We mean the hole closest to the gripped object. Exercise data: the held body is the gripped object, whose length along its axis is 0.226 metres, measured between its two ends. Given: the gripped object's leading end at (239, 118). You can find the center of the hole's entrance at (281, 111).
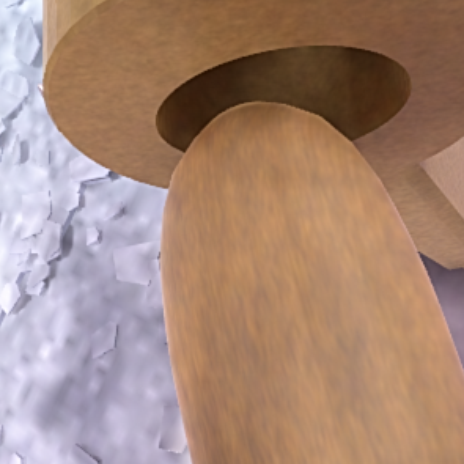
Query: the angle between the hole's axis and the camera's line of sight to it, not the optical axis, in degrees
62°
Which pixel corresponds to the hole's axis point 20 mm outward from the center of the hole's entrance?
(295, 272)
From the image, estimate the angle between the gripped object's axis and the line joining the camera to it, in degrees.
57°
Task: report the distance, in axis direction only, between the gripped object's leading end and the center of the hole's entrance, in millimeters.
1.1 mm
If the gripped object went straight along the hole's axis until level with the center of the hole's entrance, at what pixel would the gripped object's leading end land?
(238, 109)
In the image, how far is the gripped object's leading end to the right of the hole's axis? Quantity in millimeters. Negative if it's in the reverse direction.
-5.0
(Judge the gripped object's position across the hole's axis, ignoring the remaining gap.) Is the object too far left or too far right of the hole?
left
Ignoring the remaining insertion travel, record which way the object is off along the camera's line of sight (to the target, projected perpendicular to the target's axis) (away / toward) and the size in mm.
Toward, 1.3 mm
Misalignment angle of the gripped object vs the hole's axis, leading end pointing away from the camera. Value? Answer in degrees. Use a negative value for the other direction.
5
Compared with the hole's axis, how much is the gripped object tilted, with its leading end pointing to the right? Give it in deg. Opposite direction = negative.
-11
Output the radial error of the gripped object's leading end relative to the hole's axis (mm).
5.2 mm
